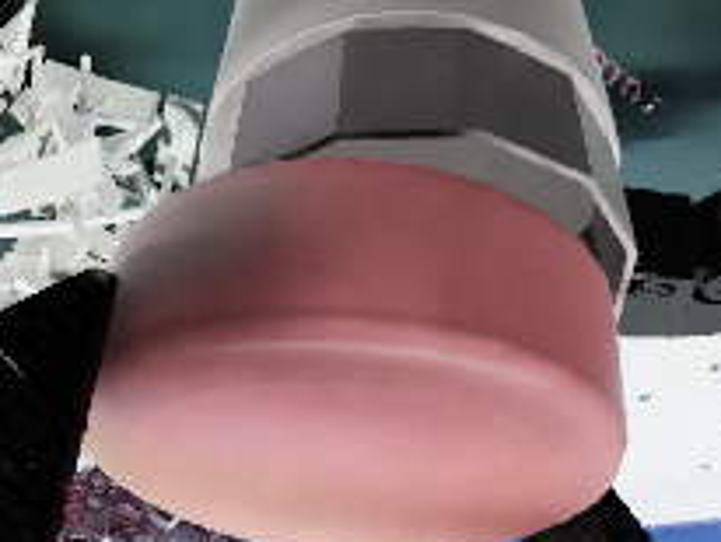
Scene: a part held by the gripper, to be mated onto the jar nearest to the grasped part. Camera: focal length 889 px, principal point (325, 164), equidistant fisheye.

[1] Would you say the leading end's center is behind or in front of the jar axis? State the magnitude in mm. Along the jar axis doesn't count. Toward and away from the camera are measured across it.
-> behind, 1 mm

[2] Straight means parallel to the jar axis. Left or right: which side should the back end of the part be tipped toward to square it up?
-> Right

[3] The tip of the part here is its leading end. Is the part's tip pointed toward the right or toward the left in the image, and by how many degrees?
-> Toward the right, 2°

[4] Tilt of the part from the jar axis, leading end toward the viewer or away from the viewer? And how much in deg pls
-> toward, 4°

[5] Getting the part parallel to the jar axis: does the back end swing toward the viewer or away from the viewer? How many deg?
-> toward, 4°
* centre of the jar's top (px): (411, 296)
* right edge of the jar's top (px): (631, 297)
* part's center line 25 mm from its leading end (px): (345, 471)
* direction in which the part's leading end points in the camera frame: [0.09, -0.74, 0.67]
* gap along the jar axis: 5 mm
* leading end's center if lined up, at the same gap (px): (411, 323)
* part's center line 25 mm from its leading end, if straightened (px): (350, 467)
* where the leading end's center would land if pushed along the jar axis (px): (358, 298)
